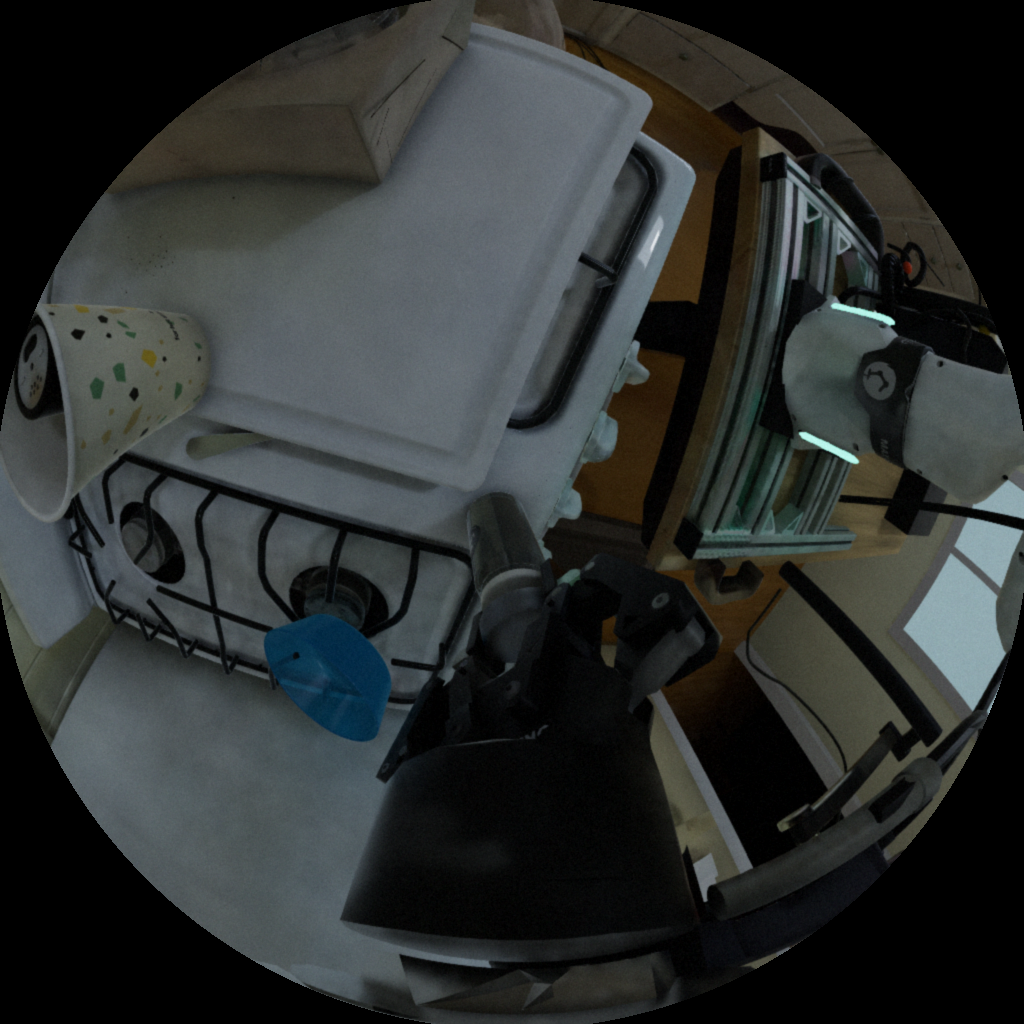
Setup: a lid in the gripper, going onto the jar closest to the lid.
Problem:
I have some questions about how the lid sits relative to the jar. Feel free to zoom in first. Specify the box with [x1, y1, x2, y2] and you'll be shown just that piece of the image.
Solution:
[450, 510, 600, 660]
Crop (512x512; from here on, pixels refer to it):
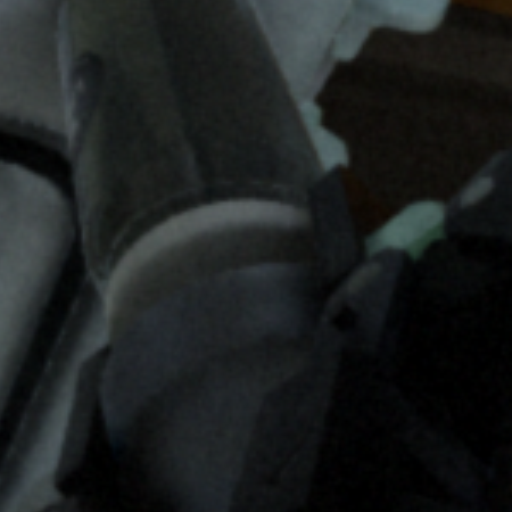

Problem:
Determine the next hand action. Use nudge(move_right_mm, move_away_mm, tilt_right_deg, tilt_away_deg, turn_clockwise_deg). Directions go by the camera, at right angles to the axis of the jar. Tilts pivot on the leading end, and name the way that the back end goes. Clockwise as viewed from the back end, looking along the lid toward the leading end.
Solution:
nudge(0.5, 0.0, -3, -5, 0)

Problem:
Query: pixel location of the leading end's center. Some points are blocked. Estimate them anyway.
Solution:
[244, 365]

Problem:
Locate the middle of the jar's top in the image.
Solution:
[235, 320]

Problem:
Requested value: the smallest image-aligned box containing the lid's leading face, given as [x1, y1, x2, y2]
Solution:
[99, 259, 383, 455]

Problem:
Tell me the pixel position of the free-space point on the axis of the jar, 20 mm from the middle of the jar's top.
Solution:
[262, 415]

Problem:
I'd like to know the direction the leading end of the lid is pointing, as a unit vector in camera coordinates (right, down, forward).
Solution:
[-0.25, -0.53, 0.81]

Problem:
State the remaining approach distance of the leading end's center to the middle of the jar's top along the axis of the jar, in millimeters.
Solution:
10 mm

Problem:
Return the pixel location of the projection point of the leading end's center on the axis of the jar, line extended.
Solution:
[248, 364]

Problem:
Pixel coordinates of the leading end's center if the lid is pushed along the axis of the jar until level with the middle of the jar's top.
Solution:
[232, 321]

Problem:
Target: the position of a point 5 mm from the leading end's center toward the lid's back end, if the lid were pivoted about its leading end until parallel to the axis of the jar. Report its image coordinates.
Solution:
[251, 389]
